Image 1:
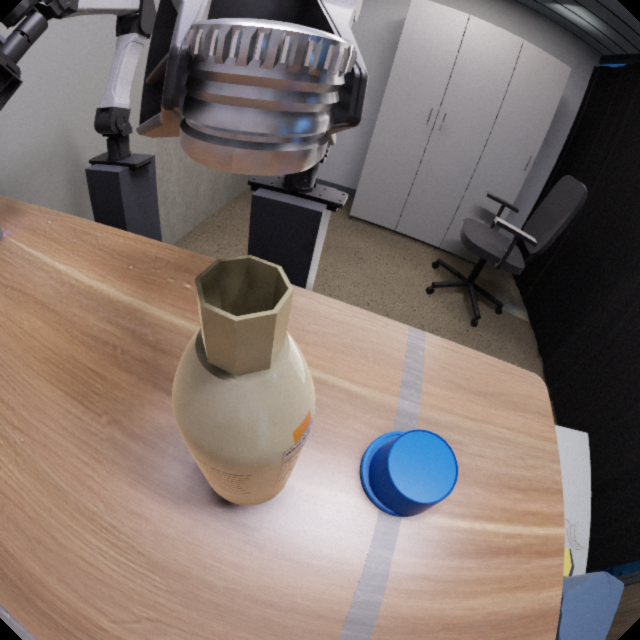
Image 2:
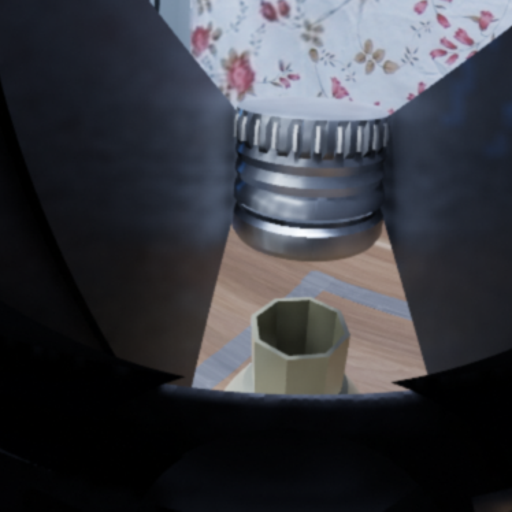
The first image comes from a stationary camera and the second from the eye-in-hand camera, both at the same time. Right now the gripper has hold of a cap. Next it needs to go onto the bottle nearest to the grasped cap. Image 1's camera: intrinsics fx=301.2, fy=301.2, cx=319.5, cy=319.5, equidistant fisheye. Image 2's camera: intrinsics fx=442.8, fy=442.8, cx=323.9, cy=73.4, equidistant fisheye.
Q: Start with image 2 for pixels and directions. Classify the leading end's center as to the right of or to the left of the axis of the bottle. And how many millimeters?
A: Left, 0.1 mm

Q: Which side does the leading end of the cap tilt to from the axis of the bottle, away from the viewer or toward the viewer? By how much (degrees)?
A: Toward, 7 degrees

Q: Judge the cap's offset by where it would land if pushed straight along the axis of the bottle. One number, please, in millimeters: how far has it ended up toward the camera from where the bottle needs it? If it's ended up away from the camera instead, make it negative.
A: +7.2 mm

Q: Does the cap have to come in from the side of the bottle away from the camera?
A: No
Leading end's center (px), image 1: (252, 145)
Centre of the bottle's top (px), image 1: (243, 283)
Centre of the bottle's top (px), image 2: (299, 326)
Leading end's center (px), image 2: (306, 230)
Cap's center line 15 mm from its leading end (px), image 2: (310, 166)
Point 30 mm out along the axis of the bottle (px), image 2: (306, 237)
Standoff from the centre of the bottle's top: 36.1 mm
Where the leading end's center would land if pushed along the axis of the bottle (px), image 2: (298, 343)
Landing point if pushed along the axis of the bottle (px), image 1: (242, 267)
